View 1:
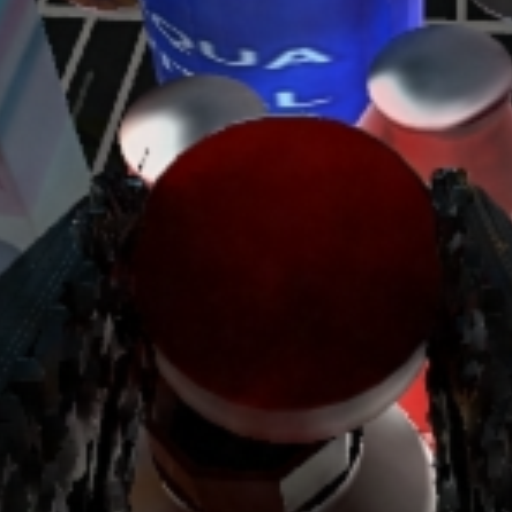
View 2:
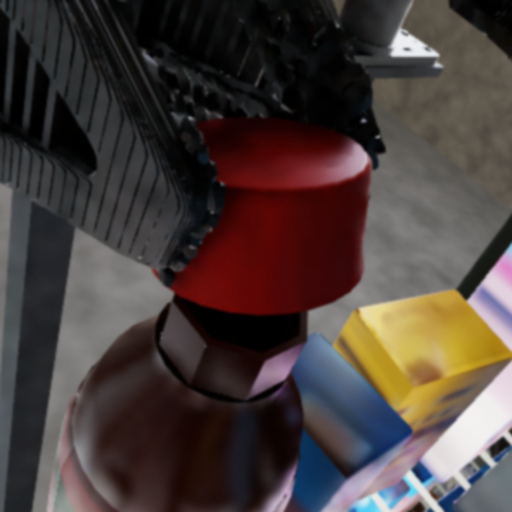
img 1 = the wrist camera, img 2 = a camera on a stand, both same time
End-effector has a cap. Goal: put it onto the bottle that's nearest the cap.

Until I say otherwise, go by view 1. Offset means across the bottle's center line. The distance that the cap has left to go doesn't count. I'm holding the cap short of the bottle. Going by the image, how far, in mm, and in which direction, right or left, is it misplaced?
6.7 mm, right
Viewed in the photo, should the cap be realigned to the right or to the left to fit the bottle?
Left
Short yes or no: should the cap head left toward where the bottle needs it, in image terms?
Yes
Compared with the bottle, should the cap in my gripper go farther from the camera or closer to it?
It should go closer to the camera.
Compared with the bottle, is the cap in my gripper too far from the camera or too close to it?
It's too far from the camera.
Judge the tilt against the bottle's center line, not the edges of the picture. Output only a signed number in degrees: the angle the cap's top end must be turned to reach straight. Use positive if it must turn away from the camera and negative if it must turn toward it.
19
